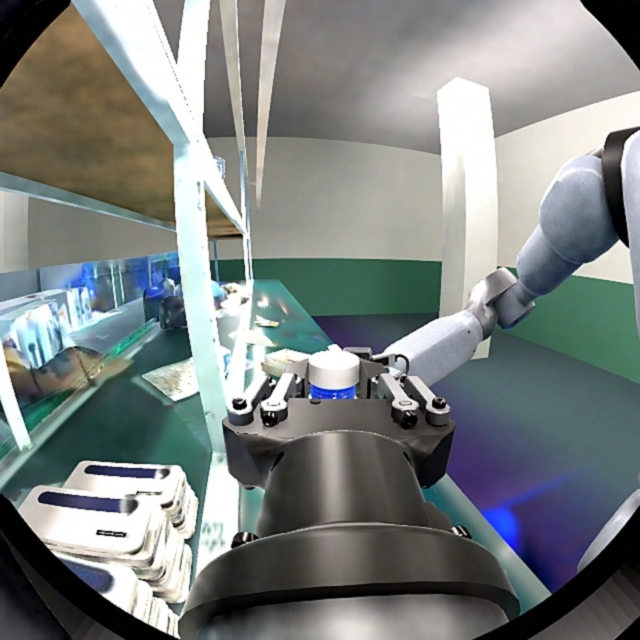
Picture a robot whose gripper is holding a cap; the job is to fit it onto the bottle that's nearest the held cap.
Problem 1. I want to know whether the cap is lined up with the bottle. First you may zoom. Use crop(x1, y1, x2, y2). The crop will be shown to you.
crop(280, 320, 380, 420)
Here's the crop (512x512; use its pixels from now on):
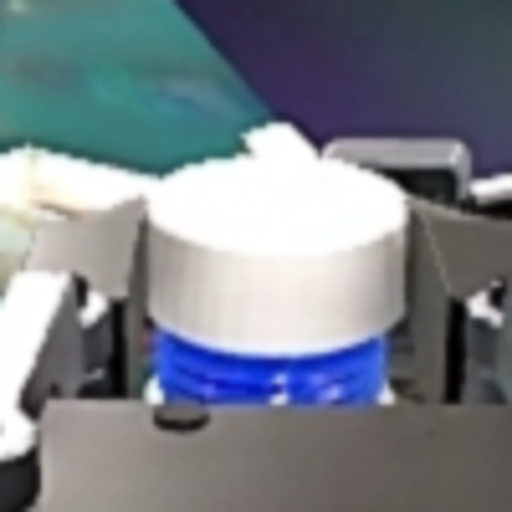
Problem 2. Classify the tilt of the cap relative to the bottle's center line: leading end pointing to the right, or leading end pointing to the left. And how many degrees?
0°
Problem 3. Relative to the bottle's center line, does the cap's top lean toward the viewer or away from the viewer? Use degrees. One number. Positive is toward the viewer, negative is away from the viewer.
2
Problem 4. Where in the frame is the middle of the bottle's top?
[271, 314]
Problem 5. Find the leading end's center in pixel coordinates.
[274, 299]
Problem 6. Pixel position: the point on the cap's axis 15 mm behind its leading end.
[276, 198]
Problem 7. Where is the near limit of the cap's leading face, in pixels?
[273, 356]
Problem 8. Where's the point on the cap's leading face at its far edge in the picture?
[275, 250]
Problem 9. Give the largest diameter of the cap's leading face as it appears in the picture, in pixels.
265 px
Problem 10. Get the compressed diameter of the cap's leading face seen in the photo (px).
106 px
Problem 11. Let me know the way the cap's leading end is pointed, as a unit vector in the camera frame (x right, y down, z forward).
[-0.01, 0.97, 0.23]
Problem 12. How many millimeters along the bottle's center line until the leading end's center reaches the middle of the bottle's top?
1.6 mm
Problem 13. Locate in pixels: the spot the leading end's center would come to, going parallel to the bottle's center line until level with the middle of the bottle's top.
[274, 310]
